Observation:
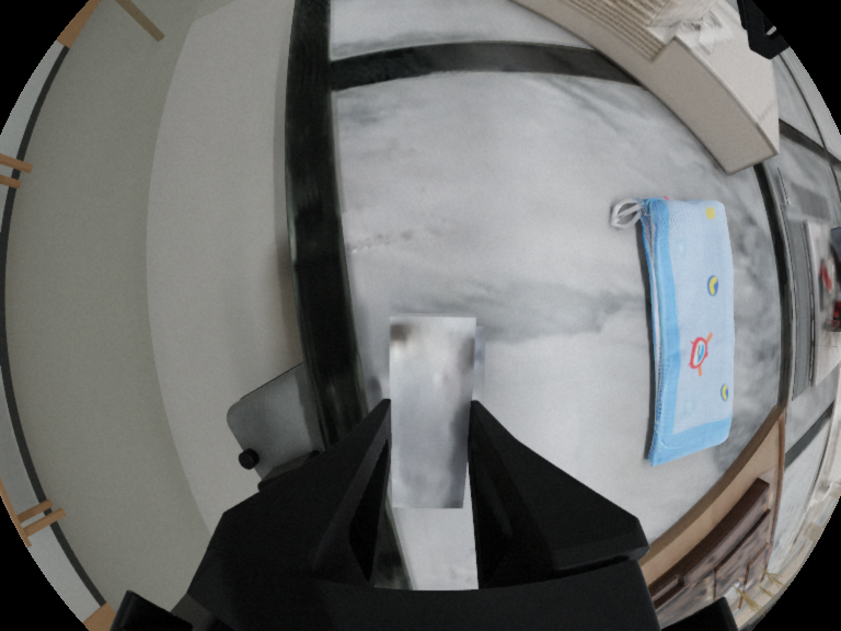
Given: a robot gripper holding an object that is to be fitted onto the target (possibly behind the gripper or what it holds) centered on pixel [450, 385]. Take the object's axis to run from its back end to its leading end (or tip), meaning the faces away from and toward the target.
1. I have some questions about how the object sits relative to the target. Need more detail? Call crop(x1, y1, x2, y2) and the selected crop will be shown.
crop(250, 150, 590, 490)
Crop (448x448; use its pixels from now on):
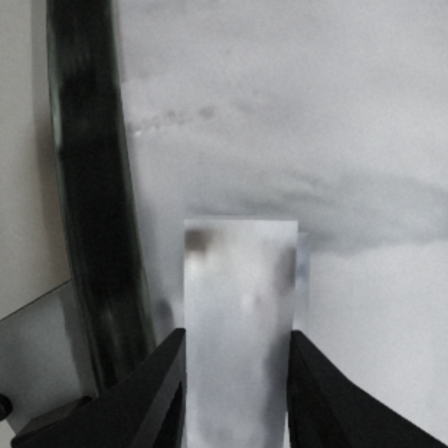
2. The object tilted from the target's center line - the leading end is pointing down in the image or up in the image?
Up
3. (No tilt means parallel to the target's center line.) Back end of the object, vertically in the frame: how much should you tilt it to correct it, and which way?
5°, up
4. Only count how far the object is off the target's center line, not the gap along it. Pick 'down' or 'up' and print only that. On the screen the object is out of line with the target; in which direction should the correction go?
down
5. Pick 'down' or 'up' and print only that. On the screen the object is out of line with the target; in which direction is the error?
up
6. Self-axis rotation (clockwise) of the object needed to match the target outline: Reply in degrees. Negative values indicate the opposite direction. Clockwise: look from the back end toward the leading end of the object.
-1
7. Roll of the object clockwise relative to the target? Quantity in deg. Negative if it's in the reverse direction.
1
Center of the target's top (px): (264, 310)
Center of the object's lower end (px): (237, 347)
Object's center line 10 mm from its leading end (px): (237, 361)
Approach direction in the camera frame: [0.02, -0.02, 1.00]
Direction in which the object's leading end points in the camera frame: [0.02, -0.10, 0.99]
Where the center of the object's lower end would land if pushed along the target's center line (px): (235, 293)
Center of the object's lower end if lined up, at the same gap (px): (284, 374)
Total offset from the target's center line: 17.2 mm
